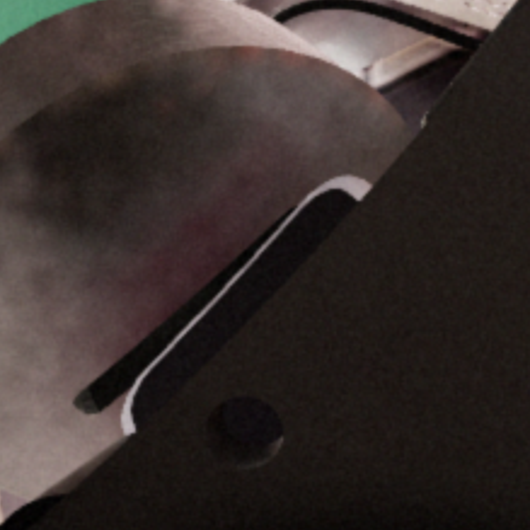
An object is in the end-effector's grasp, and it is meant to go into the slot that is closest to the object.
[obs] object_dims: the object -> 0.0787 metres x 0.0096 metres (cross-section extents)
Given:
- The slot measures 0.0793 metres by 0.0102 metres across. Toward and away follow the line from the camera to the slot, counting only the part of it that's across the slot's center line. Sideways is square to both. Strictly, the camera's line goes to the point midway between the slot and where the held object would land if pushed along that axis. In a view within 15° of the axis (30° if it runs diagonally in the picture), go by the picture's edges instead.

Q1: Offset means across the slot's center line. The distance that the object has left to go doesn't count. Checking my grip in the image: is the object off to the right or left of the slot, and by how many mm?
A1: Right, 11.4 mm

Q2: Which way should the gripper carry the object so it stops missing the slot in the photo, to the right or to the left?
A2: It should carry it to the left.

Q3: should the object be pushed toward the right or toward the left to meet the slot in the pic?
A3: toward the left

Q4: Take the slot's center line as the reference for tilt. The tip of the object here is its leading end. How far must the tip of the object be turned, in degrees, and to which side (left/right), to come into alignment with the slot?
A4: 2 degrees, left

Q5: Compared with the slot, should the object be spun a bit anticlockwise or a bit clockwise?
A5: clockwise

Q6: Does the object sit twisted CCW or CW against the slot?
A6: It sits twisted 6° CCW.

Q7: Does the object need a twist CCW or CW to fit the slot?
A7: It needs a 6° twist CW.

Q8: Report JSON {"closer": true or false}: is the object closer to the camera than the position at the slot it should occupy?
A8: {"closer": true}

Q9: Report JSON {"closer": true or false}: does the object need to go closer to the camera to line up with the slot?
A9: {"closer": false}

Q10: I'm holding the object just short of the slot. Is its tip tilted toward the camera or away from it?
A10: Away from the camera.

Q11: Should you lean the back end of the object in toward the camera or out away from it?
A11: away

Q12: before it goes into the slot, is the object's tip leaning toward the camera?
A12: no
